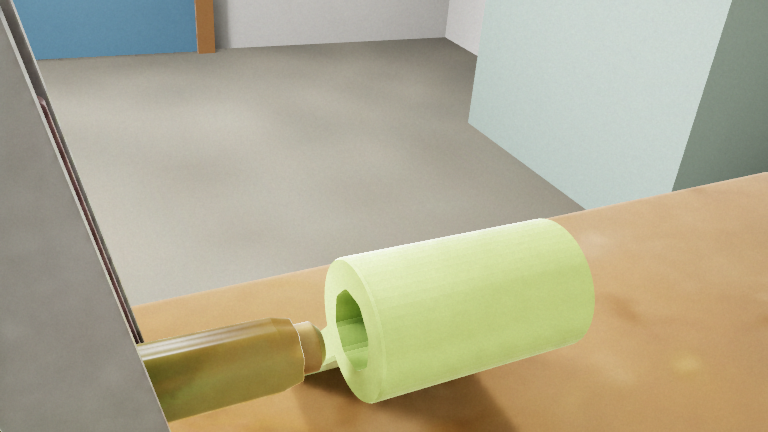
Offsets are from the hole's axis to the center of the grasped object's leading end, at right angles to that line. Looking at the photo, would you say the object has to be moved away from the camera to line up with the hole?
No
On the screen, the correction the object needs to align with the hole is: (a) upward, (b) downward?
(a) upward
